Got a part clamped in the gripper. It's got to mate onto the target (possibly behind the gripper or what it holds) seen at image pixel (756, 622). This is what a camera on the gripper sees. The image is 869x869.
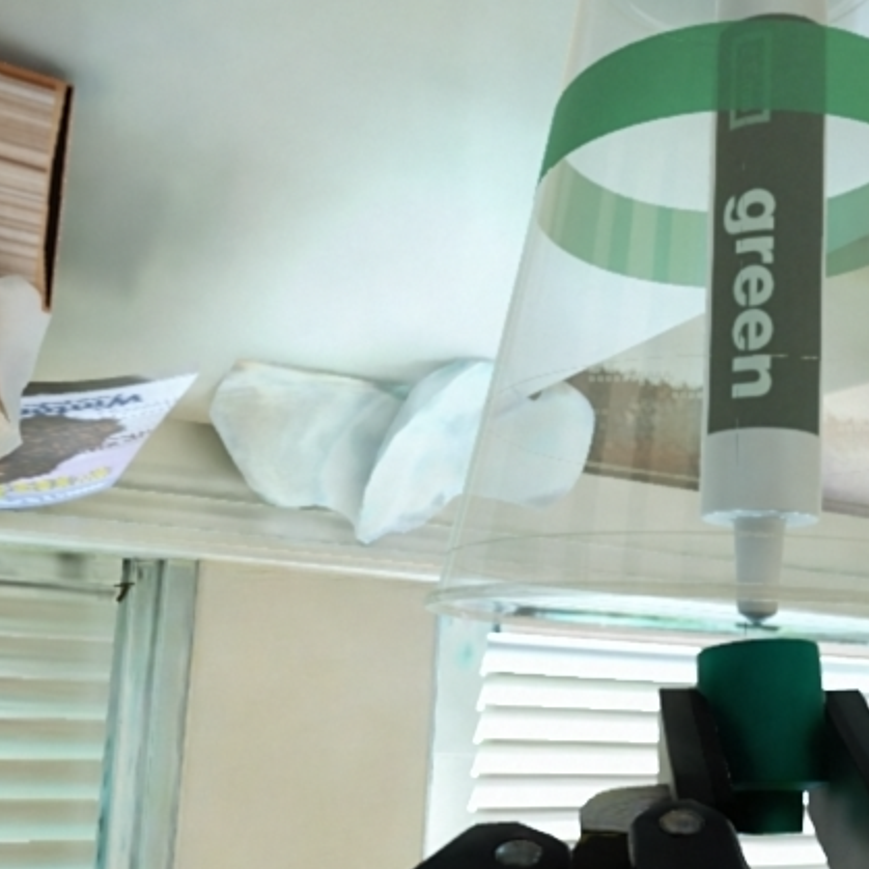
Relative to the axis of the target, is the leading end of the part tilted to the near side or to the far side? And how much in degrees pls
Far side, 8°
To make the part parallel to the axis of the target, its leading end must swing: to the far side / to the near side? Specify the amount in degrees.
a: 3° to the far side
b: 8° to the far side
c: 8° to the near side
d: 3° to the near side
c
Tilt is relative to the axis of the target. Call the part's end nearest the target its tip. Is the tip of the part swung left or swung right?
It's swung left.
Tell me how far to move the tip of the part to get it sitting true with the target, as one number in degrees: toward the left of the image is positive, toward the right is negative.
-5°
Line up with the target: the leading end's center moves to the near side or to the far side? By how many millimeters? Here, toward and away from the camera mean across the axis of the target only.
Hard to tell from this view: probably between 6 mm to the near side and 14 mm to the far side. I'd look again from closer, or from another side.
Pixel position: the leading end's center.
(756, 647)
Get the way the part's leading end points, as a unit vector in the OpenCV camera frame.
[0.00, -0.96, 0.27]
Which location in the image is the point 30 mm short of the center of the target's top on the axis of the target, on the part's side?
(751, 828)
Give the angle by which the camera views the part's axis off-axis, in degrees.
79°
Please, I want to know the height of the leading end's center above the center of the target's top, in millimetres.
4 mm
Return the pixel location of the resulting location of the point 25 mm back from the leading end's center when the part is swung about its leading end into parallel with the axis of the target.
(751, 817)
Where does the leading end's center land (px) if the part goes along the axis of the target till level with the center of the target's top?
(757, 623)
